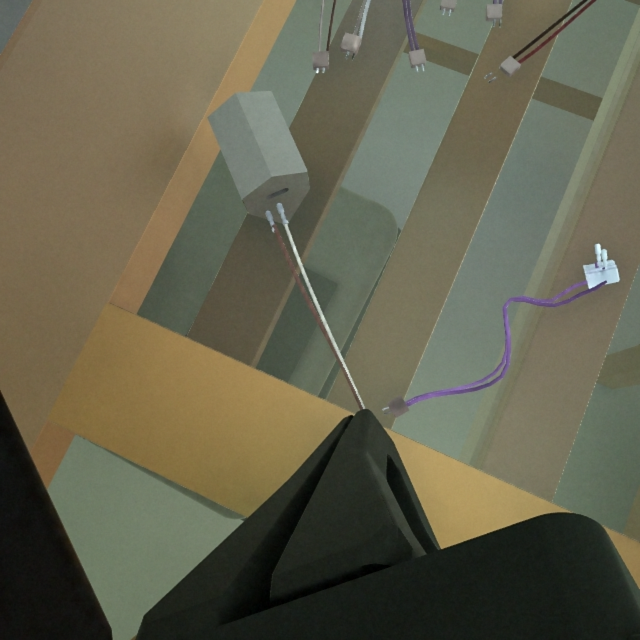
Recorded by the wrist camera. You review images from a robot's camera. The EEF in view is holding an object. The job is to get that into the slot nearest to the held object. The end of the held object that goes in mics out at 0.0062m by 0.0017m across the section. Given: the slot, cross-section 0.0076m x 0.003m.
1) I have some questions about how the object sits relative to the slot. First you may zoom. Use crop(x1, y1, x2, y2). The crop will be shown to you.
crop(200, 160, 360, 320)
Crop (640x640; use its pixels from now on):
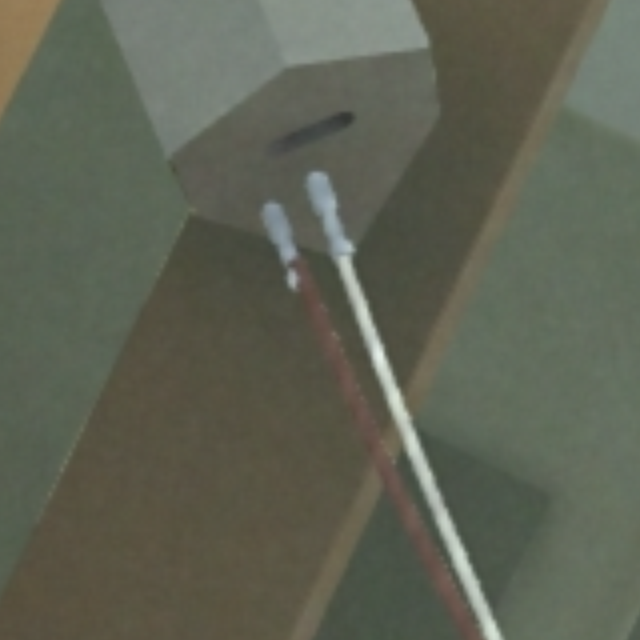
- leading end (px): (290, 189)
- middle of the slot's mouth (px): (309, 134)
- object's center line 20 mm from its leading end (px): (384, 410)
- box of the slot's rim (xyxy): [262, 111, 355, 157]
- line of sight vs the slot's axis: 66 degrees
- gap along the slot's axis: 3.5 mm
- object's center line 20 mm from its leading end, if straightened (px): (389, 418)
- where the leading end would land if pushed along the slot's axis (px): (273, 149)
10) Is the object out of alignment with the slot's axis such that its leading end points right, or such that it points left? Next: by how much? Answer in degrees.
0 degrees
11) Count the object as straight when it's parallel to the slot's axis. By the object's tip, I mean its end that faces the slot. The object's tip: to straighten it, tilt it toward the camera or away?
Toward, by 6°.
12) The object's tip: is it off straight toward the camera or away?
Away, by 6°.
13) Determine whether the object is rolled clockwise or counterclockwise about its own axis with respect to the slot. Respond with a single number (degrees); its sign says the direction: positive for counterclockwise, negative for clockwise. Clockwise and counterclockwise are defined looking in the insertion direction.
+31
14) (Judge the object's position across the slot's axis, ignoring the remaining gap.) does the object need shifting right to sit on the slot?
yes
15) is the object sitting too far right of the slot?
no
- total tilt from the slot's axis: 6 degrees
